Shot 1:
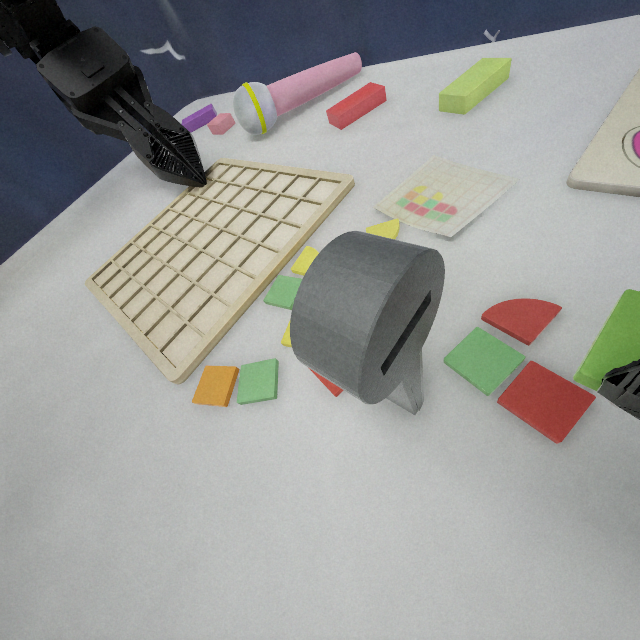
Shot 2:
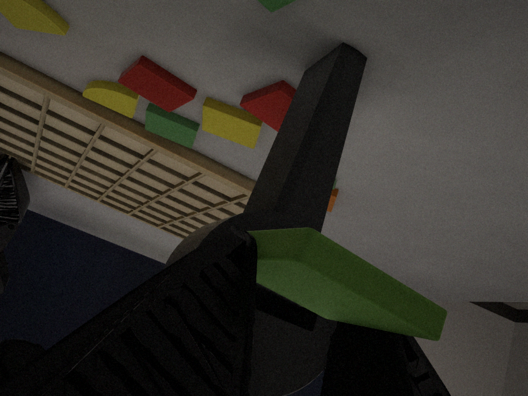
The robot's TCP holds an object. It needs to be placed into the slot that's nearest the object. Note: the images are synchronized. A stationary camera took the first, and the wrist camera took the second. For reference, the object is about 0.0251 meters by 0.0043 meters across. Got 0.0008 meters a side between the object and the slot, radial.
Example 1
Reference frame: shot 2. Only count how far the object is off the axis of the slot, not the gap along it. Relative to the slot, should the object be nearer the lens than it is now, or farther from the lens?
Farther
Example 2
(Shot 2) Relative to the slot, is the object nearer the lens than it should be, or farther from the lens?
Nearer
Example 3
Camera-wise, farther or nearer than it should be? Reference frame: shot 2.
Nearer
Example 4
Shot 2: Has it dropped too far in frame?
No
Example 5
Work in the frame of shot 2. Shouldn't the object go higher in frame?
No
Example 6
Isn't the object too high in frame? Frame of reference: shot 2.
Yes
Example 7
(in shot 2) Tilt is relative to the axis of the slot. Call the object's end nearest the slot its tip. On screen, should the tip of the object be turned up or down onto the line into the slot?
down
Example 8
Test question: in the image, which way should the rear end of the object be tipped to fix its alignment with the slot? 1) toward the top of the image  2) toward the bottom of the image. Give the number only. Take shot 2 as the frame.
1
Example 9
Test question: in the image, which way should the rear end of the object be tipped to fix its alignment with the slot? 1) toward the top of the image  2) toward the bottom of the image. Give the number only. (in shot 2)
1
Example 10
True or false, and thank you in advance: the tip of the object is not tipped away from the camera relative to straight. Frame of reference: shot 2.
True
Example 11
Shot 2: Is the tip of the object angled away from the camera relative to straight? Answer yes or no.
no
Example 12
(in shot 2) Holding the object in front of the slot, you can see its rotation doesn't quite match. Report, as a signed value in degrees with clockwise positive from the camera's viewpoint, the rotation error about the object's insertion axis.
+3.2 degrees
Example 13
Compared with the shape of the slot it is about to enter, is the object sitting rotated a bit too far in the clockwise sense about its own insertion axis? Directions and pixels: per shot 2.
Yes
